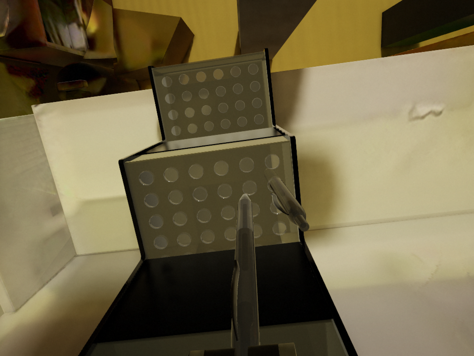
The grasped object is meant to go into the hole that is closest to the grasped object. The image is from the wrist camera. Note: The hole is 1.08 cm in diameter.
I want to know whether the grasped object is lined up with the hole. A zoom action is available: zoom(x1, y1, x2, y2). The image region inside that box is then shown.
zoom(190, 140, 290, 240)
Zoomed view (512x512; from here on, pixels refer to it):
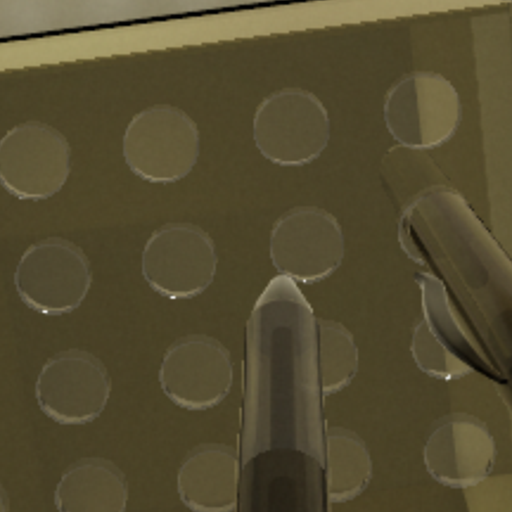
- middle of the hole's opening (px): (306, 247)
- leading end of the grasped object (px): (282, 284)
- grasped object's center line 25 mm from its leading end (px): (282, 363)
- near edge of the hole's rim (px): (305, 214)
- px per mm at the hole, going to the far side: 6.0
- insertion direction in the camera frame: [0.02, -0.27, 0.96]
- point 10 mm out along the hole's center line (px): (308, 267)
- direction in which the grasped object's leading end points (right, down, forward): [0.02, -0.36, 0.93]
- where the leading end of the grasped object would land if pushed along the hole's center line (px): (281, 251)
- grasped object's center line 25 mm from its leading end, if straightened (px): (283, 346)

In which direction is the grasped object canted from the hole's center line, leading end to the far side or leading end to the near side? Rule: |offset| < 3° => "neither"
near side

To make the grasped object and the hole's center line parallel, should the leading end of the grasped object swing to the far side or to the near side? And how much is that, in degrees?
6° to the far side
